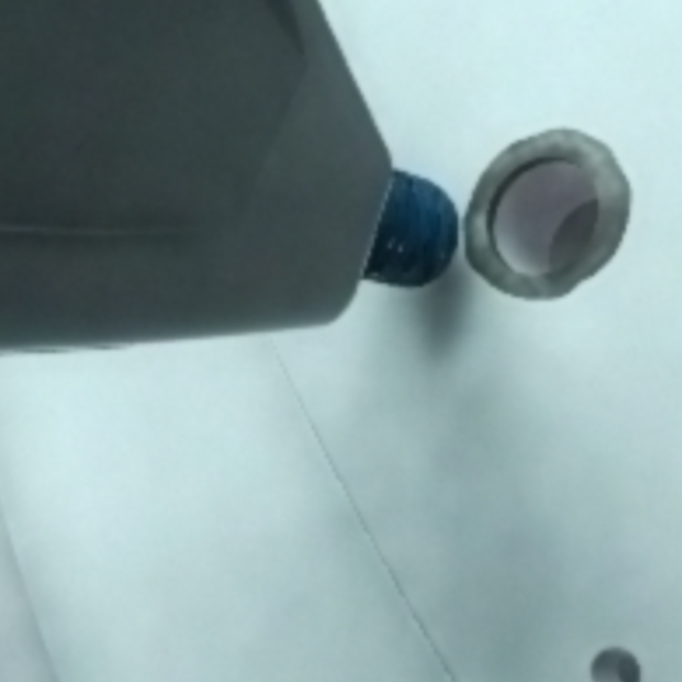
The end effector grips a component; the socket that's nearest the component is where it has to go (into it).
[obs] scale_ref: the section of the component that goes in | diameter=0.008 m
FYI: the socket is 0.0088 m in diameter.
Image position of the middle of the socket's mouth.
(541, 214)
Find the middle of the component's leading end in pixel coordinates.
(415, 233)
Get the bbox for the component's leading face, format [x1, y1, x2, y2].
[368, 178, 464, 288]
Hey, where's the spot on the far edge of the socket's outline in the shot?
(495, 190)
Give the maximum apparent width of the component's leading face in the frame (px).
111 px
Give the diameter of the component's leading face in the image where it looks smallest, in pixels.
95 px
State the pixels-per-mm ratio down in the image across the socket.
13.9
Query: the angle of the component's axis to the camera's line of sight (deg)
33°
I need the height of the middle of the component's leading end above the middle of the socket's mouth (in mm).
3.1 mm
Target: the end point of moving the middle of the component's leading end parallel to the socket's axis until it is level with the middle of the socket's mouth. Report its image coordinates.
(438, 245)
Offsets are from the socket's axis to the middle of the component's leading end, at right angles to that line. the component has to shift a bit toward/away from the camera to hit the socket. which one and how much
toward, 6.5 mm
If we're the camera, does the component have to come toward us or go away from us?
toward us
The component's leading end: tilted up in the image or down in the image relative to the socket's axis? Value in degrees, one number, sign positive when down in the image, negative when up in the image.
-7
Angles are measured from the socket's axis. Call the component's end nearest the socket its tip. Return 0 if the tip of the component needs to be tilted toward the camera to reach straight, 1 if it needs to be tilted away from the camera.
0
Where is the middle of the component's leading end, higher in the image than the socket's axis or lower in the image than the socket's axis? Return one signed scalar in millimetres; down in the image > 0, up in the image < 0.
5.7
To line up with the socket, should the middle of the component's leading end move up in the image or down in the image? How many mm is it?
up, 5.7 mm
